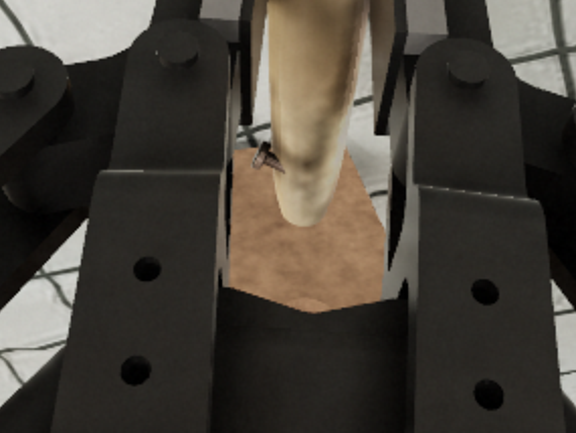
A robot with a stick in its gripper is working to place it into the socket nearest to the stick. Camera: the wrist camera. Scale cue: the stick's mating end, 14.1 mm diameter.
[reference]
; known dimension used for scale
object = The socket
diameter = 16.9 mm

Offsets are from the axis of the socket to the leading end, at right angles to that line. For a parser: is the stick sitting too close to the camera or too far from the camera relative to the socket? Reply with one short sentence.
It is too far from the camera.
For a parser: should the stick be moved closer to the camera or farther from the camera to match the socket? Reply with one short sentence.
It should be moved closer to the camera.
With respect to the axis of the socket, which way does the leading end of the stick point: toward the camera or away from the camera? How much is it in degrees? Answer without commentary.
Away, 2.5 degrees
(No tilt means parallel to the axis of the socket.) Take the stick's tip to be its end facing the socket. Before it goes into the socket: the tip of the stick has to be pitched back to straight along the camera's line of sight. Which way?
Toward the lens
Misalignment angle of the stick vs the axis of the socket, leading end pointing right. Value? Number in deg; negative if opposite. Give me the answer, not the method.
0.8
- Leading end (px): (303, 209)
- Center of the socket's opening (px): (305, 327)
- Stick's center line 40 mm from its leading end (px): (314, 64)
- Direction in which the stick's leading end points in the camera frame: [-0.04, 0.77, 0.64]
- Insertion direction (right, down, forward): [-0.06, 0.80, 0.60]
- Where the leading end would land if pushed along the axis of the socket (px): (295, 296)
